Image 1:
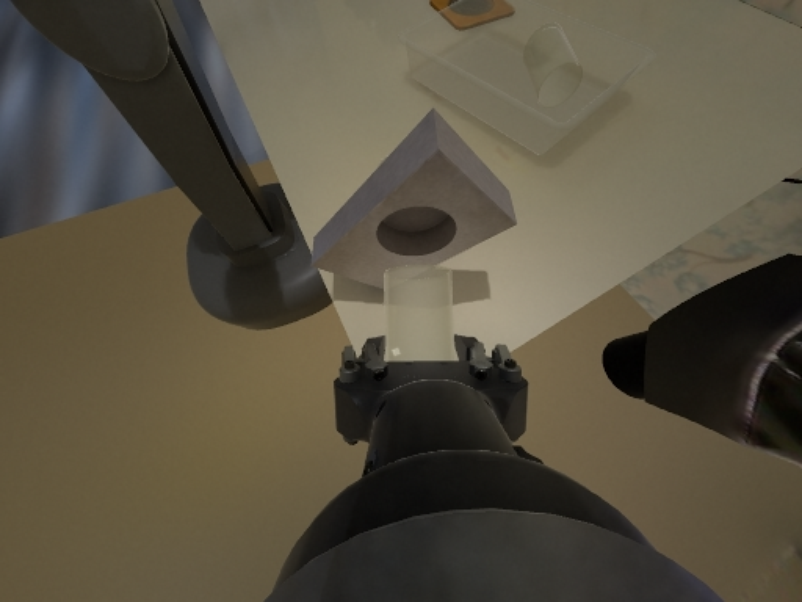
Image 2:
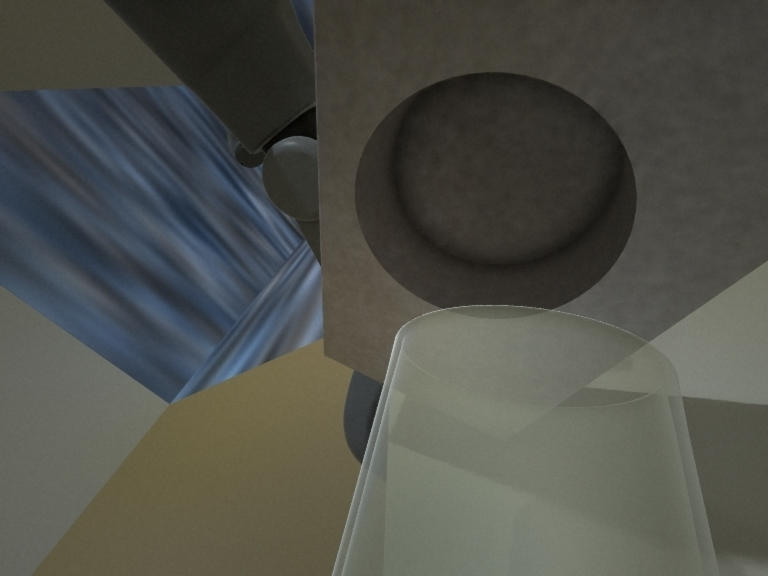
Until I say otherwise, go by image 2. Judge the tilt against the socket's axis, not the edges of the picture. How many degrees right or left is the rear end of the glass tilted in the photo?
6.8° right.

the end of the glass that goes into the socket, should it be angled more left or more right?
right

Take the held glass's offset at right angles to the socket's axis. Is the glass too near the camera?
No

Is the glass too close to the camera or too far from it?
Too far

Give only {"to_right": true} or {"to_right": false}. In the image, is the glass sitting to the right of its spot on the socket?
{"to_right": true}

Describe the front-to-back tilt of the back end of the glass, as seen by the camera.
Leaning away from the camera

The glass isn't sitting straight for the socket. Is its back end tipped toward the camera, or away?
Away

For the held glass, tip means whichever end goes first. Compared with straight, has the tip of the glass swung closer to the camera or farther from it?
closer
